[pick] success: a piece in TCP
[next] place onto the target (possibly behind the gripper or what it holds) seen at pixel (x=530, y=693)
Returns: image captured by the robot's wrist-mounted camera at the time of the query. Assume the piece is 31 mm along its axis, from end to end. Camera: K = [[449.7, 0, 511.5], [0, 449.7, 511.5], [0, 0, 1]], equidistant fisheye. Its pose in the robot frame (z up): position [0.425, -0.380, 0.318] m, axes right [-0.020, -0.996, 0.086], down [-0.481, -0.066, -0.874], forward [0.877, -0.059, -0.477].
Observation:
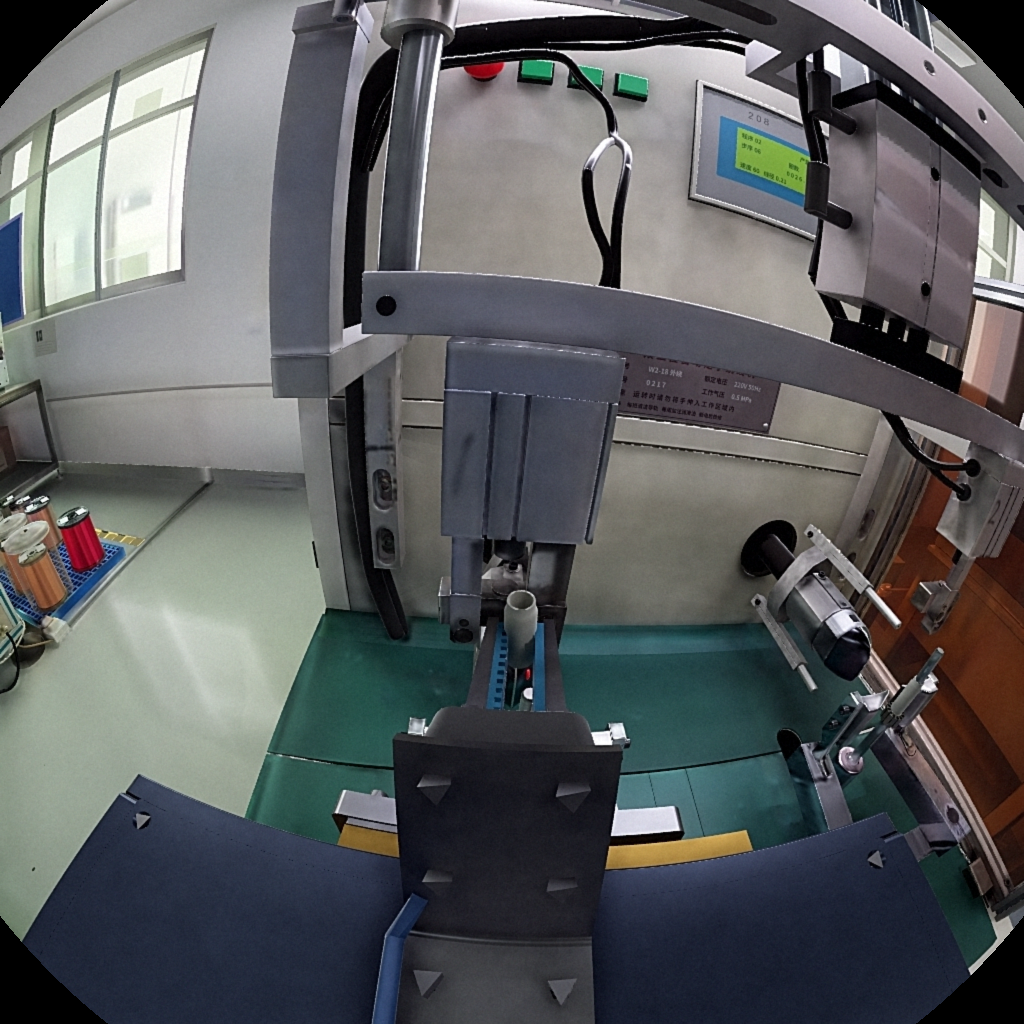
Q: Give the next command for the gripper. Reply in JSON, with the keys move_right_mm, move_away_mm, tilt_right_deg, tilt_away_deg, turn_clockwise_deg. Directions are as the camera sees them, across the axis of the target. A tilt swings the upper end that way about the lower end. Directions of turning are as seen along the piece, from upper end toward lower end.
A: {"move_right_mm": 6.6, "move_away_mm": 0.4, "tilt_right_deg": 4, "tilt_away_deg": 6, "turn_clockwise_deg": 0}
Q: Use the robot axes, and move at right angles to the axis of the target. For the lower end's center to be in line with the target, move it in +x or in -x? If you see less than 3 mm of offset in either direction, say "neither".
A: neither
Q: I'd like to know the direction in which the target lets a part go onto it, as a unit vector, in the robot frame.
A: [0.00, 0.00, -1.00]
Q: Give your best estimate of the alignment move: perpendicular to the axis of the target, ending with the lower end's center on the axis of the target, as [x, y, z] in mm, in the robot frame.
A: [-0.6, -6.6, 0.0]
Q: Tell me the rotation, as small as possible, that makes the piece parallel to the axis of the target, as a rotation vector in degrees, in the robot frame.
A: [5, 6, 0]
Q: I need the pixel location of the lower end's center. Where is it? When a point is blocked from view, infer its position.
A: (519, 657)
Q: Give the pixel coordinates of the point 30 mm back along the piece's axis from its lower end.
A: (521, 601)
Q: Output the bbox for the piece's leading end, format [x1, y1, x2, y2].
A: [504, 646, 534, 669]
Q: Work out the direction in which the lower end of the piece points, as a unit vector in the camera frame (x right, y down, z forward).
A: [-0.01, 0.83, 0.56]
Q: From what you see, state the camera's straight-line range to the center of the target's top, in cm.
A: 18.4 cm
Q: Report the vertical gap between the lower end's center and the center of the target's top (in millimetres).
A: 20.5 mm
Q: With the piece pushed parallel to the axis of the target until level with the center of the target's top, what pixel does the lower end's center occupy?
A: (514, 691)
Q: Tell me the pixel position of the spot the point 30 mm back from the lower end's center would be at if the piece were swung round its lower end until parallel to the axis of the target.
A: (528, 595)
